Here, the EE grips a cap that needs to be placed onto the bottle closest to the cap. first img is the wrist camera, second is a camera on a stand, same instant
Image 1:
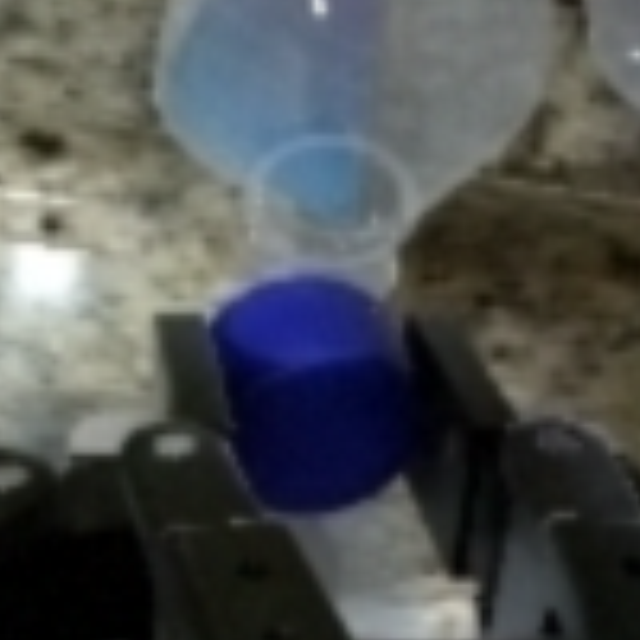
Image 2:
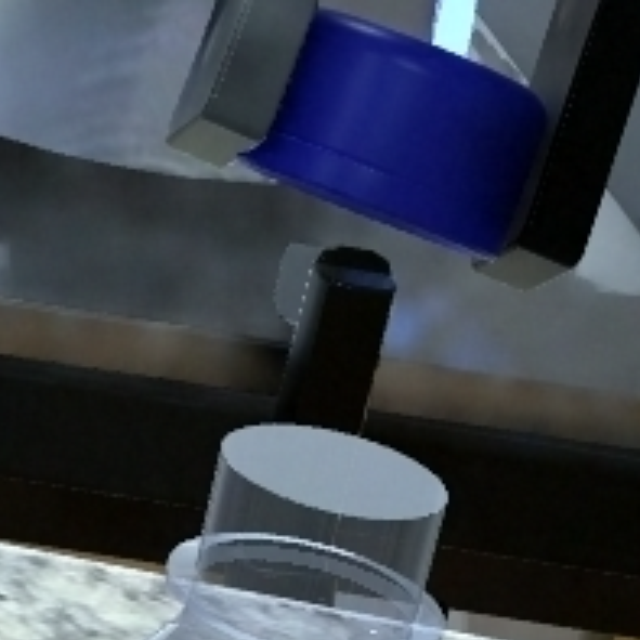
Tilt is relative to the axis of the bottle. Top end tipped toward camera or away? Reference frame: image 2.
away
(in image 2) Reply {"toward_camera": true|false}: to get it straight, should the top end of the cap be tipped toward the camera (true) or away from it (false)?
{"toward_camera": true}
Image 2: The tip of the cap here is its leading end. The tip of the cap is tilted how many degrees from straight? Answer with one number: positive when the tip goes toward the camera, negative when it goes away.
+18.9°
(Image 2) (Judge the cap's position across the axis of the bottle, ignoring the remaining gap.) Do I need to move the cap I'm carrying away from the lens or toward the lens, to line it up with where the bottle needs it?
I need to move it toward the lens.
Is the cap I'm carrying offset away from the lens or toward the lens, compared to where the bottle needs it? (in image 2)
It's offset away from the lens.
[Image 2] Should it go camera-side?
Yes.
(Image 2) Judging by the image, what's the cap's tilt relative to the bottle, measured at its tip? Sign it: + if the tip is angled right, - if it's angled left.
-7.2°
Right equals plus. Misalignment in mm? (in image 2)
-4.0 mm
